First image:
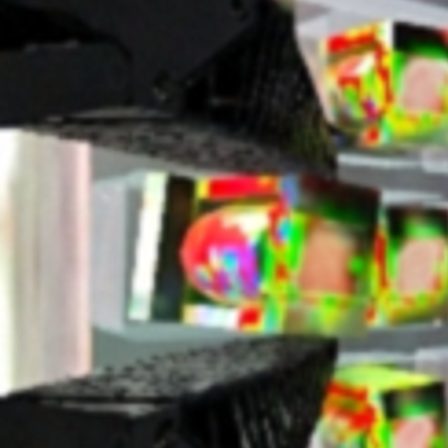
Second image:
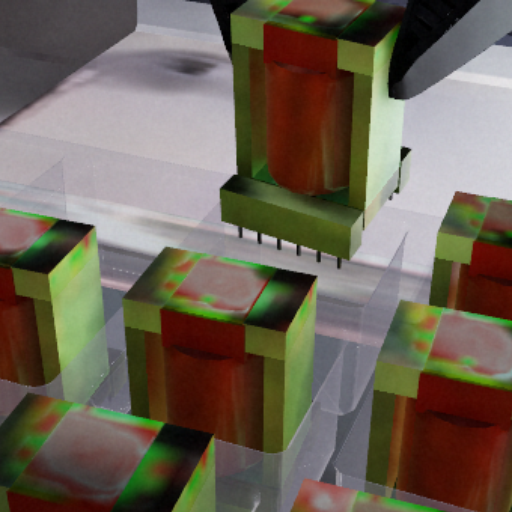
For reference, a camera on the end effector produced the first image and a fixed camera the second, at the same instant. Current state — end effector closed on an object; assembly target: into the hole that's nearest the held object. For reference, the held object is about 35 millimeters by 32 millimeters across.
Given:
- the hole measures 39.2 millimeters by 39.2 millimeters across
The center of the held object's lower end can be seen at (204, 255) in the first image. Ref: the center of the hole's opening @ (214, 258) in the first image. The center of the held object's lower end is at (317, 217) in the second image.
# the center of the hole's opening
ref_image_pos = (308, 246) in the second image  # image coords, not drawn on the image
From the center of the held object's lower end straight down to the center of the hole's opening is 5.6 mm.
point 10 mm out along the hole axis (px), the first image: (231, 259)
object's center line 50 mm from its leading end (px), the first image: (328, 257)
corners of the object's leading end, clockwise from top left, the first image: (144, 190), (270, 212), (258, 314), (129, 304)
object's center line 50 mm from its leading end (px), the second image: (322, 20)
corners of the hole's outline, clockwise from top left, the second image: (261, 192), (412, 223), (364, 310), (194, 270)
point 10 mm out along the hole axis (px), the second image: (309, 209)
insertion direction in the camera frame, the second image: [-0.04, 0.84, 0.54]
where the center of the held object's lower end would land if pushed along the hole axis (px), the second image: (317, 237)
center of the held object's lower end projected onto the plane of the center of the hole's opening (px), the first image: (195, 255)
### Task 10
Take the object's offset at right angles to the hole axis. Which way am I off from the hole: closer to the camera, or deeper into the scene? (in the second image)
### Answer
Deeper into the scene.
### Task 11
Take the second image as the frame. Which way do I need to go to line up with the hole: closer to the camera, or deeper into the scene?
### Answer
Closer to the camera.
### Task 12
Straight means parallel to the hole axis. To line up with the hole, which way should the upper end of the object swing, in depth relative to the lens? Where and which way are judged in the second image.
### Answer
Away from the lens
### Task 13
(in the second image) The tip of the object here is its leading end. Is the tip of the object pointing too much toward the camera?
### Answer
No
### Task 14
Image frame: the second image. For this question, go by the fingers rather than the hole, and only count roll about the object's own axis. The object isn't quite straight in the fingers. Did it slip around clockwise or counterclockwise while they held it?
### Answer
It slipped around clockwise, 7 degrees.
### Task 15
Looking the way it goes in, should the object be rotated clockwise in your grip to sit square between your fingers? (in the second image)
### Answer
No
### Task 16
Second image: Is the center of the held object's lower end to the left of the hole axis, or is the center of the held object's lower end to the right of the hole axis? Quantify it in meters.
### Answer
right, 0.0020 m
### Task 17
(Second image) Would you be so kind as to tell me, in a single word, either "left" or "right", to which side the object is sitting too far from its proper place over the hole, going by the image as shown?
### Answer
right
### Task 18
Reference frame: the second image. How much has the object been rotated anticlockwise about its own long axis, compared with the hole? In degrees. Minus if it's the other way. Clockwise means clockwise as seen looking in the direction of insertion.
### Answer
-6
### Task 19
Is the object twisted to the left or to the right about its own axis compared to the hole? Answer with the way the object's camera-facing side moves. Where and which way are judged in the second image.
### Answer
left
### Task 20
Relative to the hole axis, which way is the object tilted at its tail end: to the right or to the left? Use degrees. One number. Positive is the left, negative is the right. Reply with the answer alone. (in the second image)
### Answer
1
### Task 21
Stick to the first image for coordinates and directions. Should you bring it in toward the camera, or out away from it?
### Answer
Out away from it
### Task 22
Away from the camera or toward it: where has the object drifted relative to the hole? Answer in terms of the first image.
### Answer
Toward it
